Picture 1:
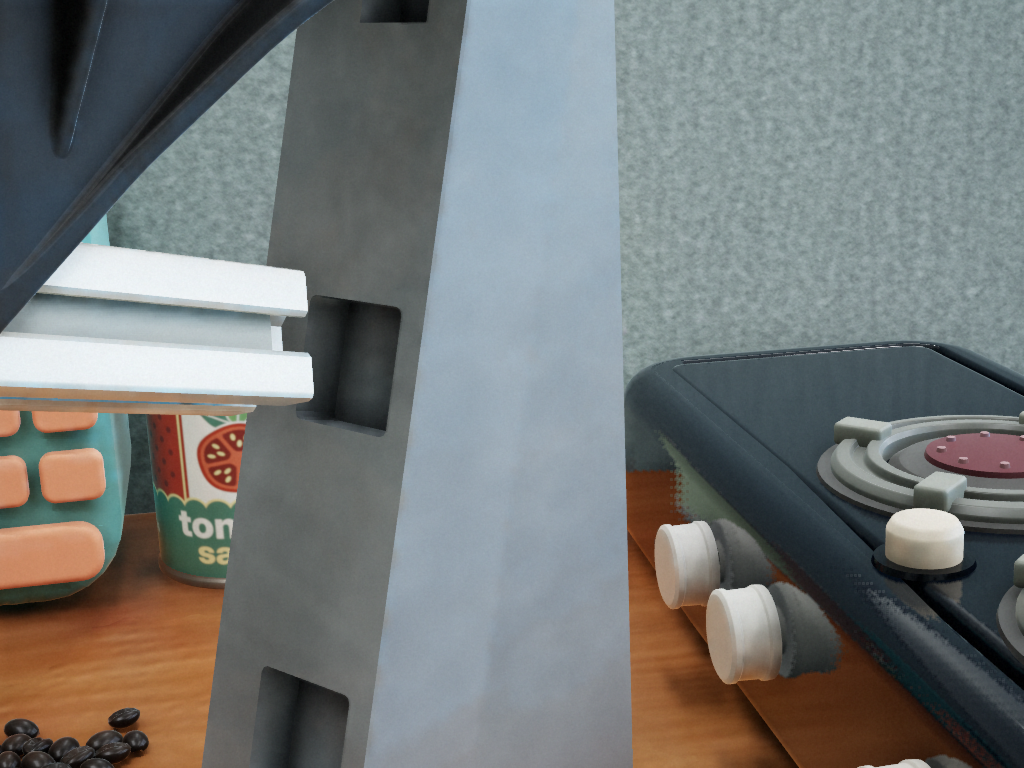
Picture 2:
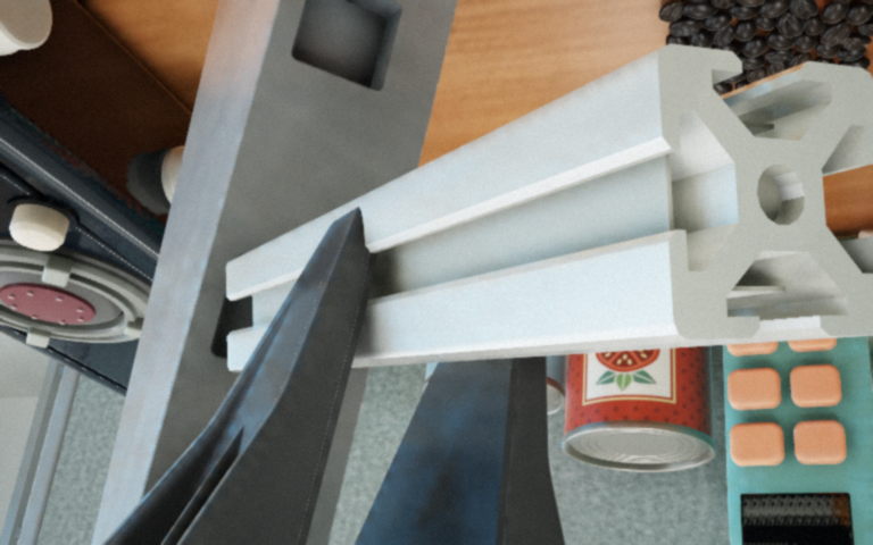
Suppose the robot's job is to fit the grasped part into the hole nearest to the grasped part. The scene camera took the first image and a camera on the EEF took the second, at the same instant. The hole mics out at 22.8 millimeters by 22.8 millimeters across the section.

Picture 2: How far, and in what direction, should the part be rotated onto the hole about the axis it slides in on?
16 degrees clockwise
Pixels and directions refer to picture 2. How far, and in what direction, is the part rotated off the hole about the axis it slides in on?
16 degrees counterclockwise
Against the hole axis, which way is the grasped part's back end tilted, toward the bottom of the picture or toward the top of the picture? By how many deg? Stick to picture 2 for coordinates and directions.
0°
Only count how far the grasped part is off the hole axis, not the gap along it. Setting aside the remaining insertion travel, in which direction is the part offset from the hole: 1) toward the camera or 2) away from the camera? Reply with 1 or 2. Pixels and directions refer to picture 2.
1
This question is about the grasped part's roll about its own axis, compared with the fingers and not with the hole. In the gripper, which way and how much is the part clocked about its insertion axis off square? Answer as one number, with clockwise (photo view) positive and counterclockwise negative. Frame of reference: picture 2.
-16°
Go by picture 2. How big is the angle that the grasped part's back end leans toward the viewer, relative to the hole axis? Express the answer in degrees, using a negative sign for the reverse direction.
0
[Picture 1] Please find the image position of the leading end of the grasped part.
[264, 344]
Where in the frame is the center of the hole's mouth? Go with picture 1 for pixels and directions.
[347, 364]
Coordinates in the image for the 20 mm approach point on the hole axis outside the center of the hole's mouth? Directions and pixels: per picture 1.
[262, 358]
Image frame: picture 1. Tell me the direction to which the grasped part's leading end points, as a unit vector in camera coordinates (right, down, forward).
[0.62, 0.04, 0.78]
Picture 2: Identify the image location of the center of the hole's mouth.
[273, 316]
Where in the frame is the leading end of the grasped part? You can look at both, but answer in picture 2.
[281, 315]
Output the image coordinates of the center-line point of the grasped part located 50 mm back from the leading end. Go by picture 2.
[375, 292]
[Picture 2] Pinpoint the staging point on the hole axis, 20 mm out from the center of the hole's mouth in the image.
[301, 310]
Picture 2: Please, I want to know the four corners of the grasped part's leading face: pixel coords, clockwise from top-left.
[225, 260], [332, 261], [335, 369], [227, 372]
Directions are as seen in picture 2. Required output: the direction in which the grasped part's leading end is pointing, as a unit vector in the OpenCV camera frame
[-0.42, 0.11, 0.90]
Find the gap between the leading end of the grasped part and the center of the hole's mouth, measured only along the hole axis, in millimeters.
24.4 mm
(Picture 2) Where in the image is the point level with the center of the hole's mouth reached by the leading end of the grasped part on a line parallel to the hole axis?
[249, 322]
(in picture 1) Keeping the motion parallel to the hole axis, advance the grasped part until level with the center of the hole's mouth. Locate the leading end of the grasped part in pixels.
[368, 353]
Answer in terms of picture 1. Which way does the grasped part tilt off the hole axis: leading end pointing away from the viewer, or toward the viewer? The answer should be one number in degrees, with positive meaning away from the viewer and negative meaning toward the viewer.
0
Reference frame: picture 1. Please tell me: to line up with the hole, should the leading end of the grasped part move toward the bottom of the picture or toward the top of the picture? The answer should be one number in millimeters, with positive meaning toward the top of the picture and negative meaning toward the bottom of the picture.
-2.3
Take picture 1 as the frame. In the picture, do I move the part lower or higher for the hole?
Move it lower in the picture.
